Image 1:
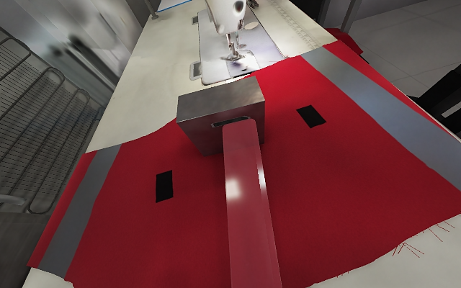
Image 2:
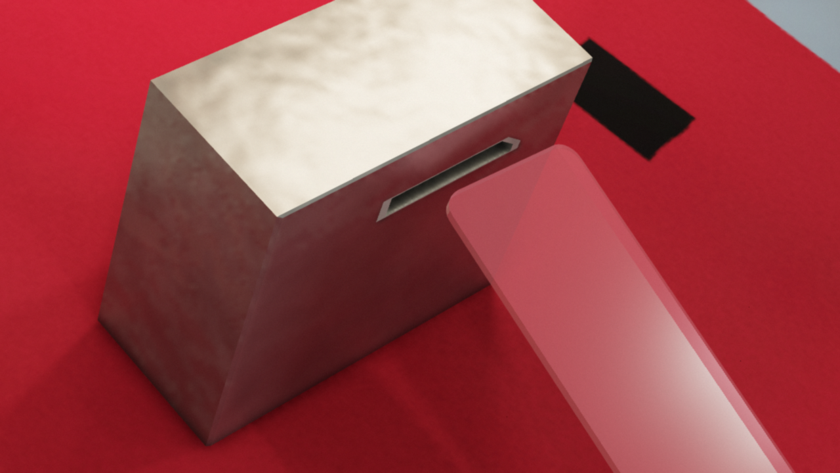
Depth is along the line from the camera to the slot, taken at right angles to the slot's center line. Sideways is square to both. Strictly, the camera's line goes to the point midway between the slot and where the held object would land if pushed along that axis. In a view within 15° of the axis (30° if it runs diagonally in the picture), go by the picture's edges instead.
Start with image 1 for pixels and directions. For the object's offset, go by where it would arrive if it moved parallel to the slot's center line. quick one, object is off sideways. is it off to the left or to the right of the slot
to the right
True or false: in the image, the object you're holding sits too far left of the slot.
False
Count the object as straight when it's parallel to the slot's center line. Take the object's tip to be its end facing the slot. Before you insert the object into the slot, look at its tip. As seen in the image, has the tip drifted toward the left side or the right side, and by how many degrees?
The right side, 5 degrees
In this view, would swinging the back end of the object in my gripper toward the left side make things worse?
Yes
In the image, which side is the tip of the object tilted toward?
Right
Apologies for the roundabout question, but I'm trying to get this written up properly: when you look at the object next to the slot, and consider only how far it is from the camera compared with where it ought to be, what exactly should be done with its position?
Move it farther from the camera
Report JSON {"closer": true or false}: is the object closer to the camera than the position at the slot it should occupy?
{"closer": true}
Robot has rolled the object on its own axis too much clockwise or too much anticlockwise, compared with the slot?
anticlockwise
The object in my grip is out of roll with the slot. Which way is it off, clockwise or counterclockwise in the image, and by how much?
Counterclockwise, by 9°.
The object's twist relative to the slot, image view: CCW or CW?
CCW
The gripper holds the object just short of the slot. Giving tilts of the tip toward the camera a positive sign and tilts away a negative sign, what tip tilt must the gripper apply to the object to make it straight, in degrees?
-10°
